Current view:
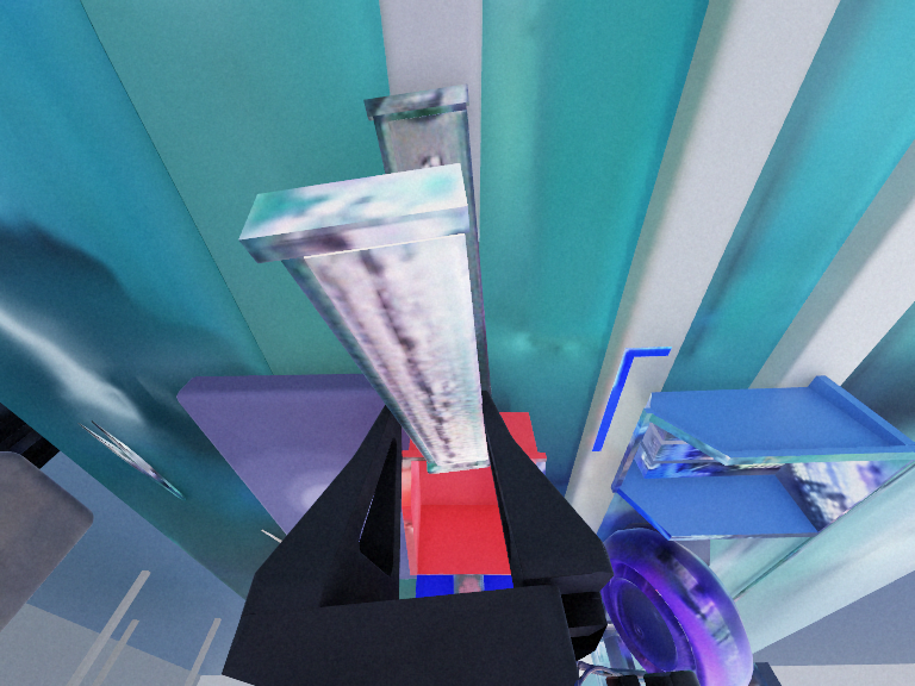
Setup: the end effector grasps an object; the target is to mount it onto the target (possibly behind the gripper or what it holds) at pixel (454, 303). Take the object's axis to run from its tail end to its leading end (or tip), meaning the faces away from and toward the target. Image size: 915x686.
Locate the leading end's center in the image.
(434, 387)
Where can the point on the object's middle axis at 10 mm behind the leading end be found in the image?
(436, 409)
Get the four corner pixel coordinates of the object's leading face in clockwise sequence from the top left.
(257, 194), (459, 163), (487, 444), (427, 452)
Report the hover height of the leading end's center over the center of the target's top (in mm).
55.6
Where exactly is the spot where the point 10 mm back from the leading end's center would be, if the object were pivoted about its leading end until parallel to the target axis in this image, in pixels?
(433, 405)
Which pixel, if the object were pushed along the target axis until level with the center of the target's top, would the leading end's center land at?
(439, 317)
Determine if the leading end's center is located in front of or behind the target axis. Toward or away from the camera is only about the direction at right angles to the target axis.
behind
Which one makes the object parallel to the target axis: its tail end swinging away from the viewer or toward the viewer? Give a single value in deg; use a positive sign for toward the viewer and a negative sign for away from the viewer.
20
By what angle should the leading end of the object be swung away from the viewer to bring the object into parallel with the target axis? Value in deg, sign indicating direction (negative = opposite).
20
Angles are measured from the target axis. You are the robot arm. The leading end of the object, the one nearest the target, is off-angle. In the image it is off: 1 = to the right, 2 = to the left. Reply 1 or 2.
2
